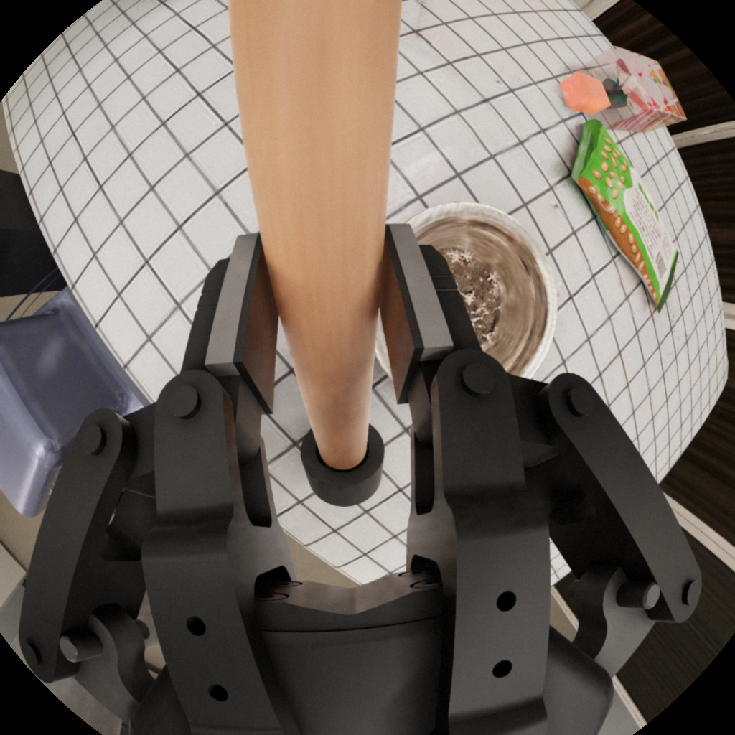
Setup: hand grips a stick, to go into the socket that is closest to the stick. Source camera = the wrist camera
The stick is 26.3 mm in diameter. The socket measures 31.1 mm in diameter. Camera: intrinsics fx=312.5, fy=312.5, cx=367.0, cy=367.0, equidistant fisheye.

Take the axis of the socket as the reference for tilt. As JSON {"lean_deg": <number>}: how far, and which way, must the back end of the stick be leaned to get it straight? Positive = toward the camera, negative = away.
{"lean_deg": -11.7}

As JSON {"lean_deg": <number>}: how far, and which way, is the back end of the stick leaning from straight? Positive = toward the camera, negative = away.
{"lean_deg": 11.7}

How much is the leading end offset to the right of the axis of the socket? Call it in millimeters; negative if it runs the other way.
0

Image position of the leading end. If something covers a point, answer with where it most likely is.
(342, 448)

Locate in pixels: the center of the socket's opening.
(342, 448)

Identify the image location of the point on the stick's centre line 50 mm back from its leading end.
(338, 408)

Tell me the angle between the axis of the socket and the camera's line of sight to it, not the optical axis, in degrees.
31.2°

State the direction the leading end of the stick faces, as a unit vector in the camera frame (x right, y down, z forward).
[-0.03, 0.56, 0.83]

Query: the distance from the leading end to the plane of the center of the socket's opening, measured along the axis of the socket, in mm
4 mm

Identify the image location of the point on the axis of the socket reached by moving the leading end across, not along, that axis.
(341, 445)

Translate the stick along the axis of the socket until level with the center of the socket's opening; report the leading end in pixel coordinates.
(343, 451)

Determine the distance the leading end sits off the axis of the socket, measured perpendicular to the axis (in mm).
2 mm

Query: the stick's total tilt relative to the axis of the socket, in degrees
11.7°
